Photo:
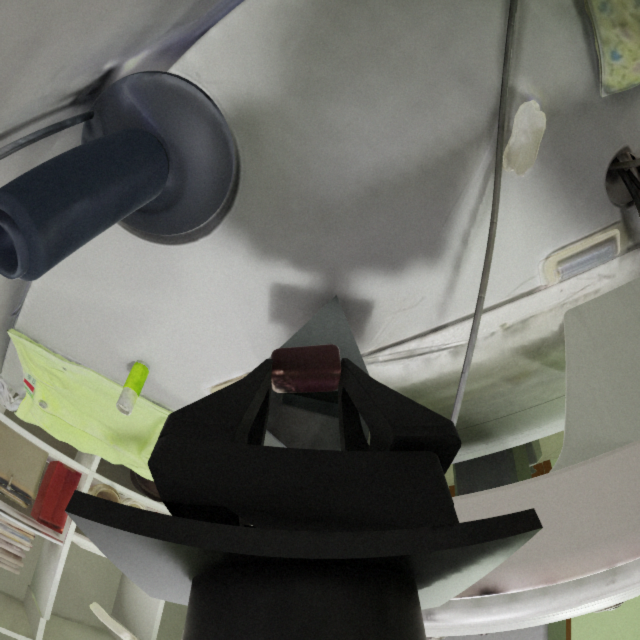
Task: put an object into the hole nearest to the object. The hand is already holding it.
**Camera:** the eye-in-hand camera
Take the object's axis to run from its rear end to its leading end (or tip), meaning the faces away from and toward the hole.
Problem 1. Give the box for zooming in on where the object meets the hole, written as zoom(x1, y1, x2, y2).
zoom(190, 290, 360, 460)
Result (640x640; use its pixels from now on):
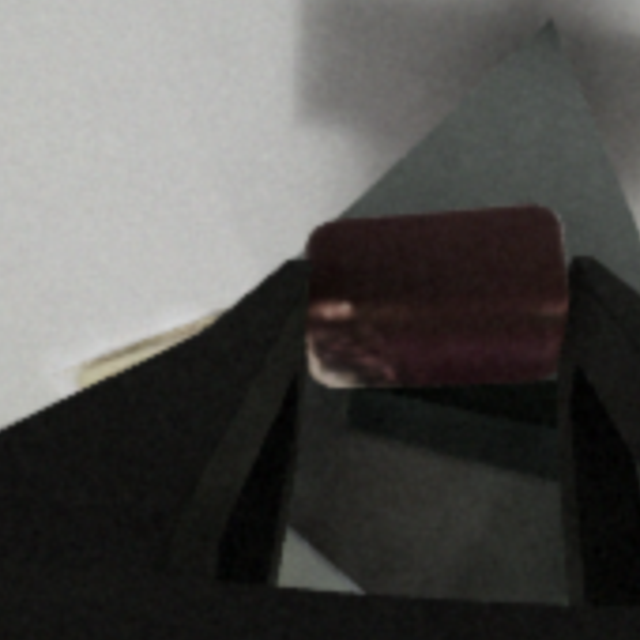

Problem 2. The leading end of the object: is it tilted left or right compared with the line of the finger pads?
Right

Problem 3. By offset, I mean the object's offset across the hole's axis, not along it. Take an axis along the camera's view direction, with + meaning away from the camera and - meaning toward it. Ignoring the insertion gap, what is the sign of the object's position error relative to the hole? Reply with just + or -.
+

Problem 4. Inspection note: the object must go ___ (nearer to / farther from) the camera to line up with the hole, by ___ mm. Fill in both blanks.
Nearer to, 1 mm

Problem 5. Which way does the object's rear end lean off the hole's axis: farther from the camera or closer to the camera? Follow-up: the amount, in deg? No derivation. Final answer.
Closer, 9.6 deg

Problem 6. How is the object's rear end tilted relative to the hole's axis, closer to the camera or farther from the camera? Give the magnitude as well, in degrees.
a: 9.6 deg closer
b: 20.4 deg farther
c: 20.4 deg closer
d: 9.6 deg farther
a

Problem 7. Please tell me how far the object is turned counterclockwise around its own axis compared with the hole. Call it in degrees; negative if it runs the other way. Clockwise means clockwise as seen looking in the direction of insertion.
13.0

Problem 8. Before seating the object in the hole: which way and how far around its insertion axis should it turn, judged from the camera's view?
clockwise 13.0°

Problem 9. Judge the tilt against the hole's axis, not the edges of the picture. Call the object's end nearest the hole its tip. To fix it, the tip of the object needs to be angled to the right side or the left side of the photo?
It needs to be angled to the left side.

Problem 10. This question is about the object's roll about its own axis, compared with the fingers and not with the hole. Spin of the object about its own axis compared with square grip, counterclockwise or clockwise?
Counterclockwise

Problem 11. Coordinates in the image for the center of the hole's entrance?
[468, 410]

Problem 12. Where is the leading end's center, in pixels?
[433, 342]

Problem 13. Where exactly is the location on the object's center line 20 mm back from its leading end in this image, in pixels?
[422, 267]

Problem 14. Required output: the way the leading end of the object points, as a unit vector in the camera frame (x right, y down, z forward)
[0.03, 0.60, 0.80]

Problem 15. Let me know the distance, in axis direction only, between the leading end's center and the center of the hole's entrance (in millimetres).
13 mm

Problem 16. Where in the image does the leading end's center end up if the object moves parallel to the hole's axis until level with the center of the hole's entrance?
[422, 393]

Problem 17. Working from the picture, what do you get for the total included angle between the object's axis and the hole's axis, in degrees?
12.9 deg
